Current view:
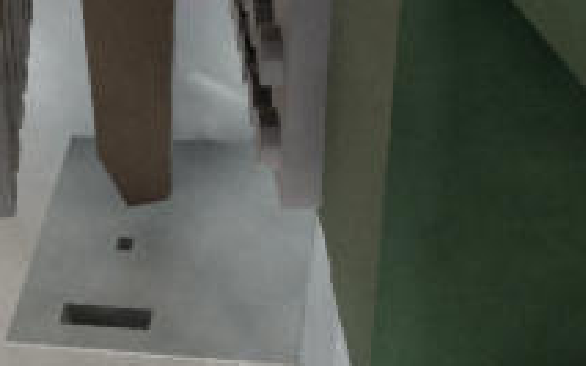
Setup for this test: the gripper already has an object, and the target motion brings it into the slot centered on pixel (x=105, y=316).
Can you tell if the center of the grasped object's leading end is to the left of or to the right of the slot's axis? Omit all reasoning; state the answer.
right
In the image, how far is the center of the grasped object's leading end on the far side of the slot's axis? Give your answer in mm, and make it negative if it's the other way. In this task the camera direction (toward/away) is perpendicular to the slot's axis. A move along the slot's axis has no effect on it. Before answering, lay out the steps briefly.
Leading end at (135, 204), slot at (105, 316)
Gap along the axis ≈ 2.7 mm
Pushed straight in, it lands at (138, 217)
Its miss has a component of 88.1 px further from the camera
Scale that way ≈ 5.68 px/mm
Offset = 88.1 / 5.68 = 15.5 mm
So: +15.5
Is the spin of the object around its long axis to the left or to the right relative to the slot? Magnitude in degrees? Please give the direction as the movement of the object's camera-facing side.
left, 6 deg
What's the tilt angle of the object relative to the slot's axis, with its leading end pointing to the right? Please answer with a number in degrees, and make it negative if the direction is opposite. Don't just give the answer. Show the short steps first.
Leading end at (135, 204)
30 mm back along its center line: (128, 55)
If it were straight, that would be at (98, 45)
The difference has a component of 26.2 px to the right
At about 8.08 px/mm, that's 26.2 / 8.08 = 3.2 mm
Its back end leans asin(3.2 / 30) = 6° that way, so its leading end points to the left
So: -6
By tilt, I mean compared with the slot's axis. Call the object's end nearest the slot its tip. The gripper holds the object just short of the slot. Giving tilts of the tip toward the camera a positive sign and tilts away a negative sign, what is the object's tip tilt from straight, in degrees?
-6°
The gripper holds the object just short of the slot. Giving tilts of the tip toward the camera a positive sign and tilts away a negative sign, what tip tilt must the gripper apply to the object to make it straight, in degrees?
+6°
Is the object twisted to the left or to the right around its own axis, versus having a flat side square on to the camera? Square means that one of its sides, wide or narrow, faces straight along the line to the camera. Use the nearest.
left
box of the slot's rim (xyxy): [58, 303, 153, 330]
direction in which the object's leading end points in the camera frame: [0.03, 0.69, 0.72]
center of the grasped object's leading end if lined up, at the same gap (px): (102, 304)
